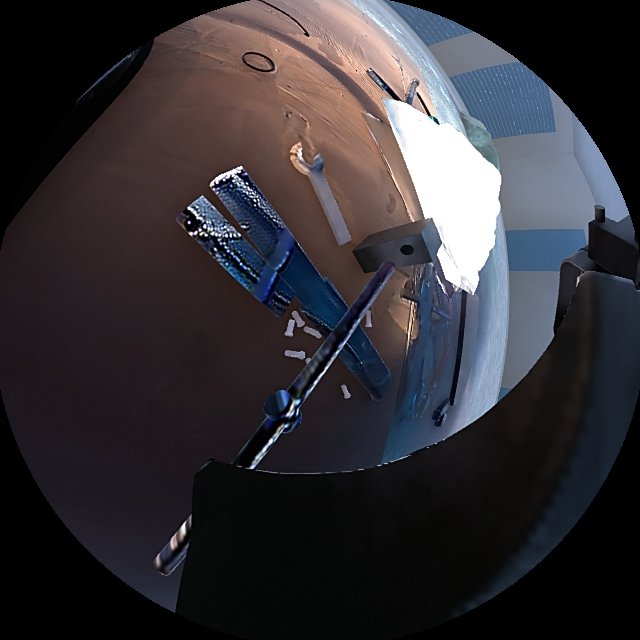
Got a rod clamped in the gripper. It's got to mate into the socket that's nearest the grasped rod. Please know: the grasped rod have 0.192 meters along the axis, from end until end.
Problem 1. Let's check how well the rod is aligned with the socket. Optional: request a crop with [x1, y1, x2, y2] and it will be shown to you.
[350, 210, 450, 310]
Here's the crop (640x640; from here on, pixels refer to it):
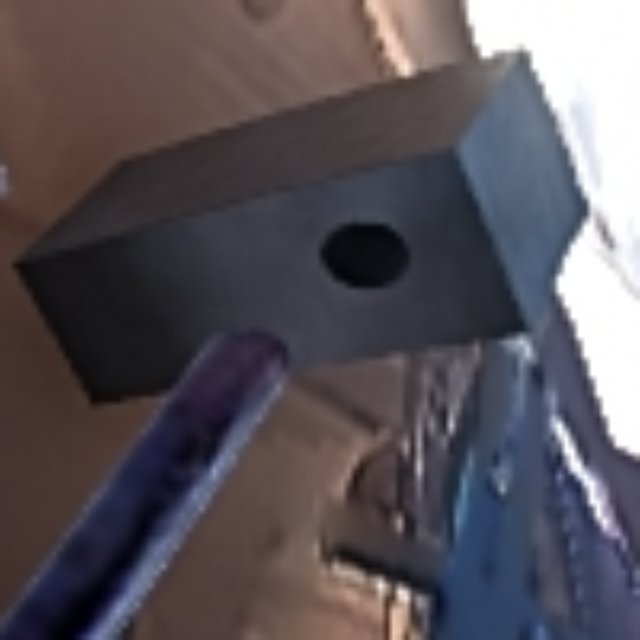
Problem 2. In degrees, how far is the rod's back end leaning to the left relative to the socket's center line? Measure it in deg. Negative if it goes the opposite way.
-2
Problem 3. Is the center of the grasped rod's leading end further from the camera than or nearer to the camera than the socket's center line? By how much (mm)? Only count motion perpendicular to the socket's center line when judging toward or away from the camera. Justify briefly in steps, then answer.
Leading end at (248, 356), socket at (365, 255)
Gap along the axis ≈ 20.6 mm
Pushed straight in, it lands at (324, 255)
Its miss has a component of 24.1 px further from the camera
Scale that way ≈ 7.64 px/mm
Offset = 24.1 / 7.64 = 3.2 mm
Answer: further, 3.2 mm
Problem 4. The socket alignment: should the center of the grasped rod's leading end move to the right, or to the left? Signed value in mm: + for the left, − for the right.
-3.4
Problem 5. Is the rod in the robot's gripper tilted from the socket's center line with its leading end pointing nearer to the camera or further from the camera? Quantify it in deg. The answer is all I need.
further, 3°
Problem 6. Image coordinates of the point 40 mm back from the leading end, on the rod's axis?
(67, 628)
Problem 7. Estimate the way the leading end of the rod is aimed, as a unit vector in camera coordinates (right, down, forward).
[0.54, -0.67, 0.51]
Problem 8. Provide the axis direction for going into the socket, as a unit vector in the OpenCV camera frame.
[0.59, -0.67, 0.46]
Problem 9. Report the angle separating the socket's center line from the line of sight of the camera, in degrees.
35°
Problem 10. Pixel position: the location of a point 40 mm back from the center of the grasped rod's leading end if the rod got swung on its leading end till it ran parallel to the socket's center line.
(39, 627)
